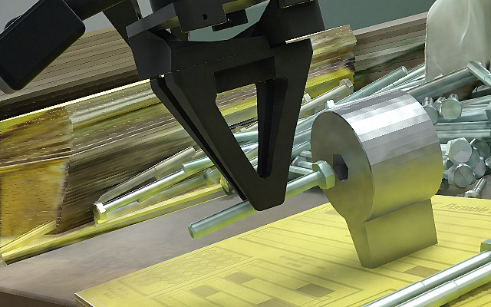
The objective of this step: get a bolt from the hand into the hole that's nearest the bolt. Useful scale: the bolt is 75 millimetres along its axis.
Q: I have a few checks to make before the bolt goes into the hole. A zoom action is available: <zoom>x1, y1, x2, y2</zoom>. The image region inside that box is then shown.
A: <zoom>190, 100, 350, 260</zoom>
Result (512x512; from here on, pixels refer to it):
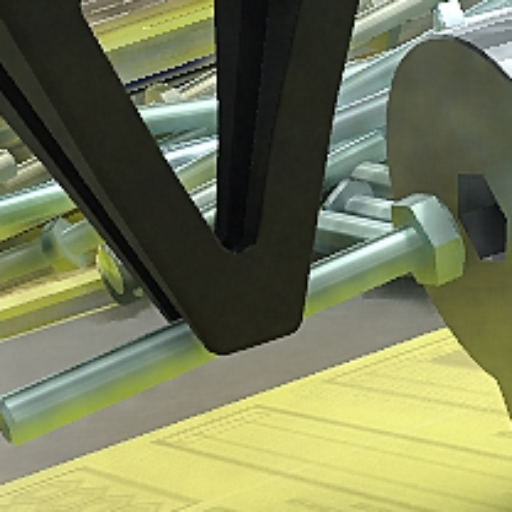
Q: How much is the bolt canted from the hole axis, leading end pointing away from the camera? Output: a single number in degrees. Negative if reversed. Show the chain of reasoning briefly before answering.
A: If it were straight, the bolt would be seen about 64° from end-on
It's seen about 68° from end-on
Its tail end leans 68 - 64 = 4° away from the camera, so its leading end points toward the camera
Final answer: -4
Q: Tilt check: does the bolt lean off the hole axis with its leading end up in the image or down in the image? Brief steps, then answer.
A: Leading end at [443, 232]
50 mm back along its center line: [155, 357]
If it were straight, that would be at [153, 331]
The difference has a component of 24.9 px down in the image
At about 6.76 px/mm, that's 24.9 / 6.76 = 3.7 mm
Its tail end leans asin(3.7 / 50) = 4° that way, so its leading end points up in the image
Final answer: Up
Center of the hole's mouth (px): [481, 217]
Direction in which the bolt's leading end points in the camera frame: [0.88, -0.37, 0.30]
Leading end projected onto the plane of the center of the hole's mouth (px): [480, 219]
